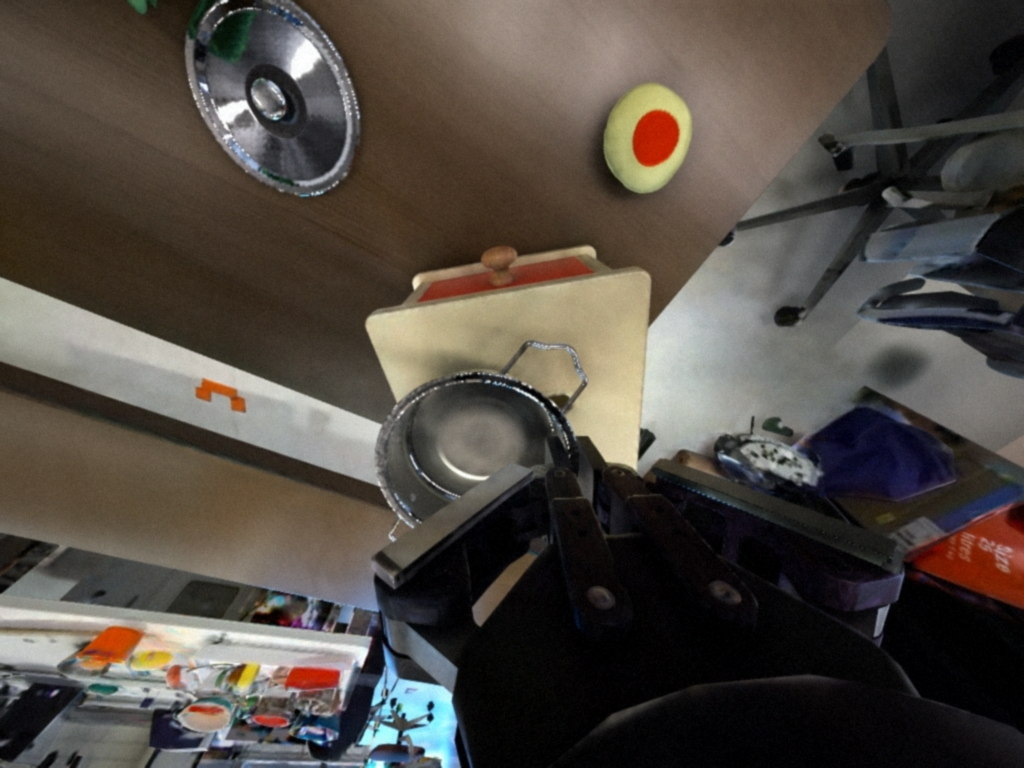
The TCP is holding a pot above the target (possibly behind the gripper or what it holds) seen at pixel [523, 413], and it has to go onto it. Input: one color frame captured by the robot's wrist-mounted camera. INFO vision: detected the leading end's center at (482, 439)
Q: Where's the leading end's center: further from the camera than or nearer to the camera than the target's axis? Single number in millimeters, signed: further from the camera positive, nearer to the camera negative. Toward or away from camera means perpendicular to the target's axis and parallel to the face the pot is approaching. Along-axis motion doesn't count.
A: 4.5

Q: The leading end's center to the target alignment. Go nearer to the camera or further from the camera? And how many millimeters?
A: Nearer, 4.5 mm

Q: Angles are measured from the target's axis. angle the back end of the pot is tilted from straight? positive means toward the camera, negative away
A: +12°

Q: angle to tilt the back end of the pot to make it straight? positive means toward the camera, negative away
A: -12°
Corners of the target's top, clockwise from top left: (358, 318), (654, 269), (637, 479), (439, 505)
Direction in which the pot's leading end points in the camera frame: [-0.03, -0.32, 0.95]
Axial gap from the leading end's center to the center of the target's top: 18.4 mm
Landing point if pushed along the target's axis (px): (483, 420)
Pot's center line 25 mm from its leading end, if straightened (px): (479, 472)
